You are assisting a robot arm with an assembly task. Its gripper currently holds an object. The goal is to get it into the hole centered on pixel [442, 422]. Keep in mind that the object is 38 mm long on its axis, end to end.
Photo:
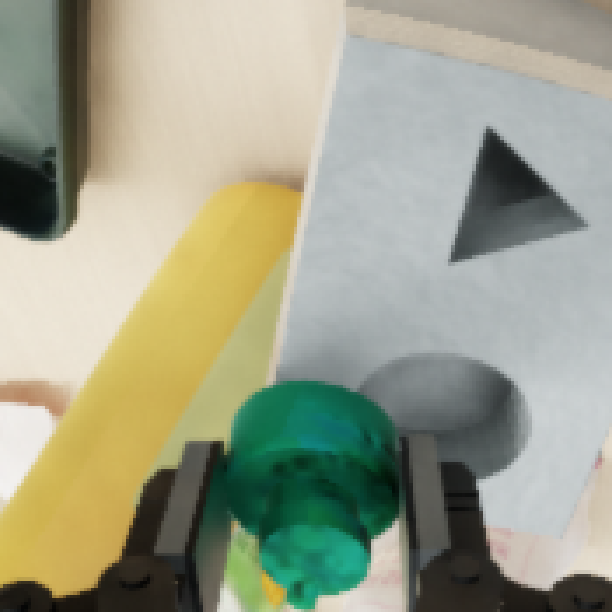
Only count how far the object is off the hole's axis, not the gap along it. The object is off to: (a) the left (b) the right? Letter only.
a
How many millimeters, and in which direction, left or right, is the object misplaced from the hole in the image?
27 mm, left
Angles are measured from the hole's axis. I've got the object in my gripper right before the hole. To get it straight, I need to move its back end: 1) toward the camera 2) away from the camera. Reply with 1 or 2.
1
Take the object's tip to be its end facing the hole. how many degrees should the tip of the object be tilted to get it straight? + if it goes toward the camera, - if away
-3°
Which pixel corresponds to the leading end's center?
[315, 440]
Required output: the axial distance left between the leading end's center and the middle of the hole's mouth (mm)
9
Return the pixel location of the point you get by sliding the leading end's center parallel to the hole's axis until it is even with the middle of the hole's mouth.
[316, 417]
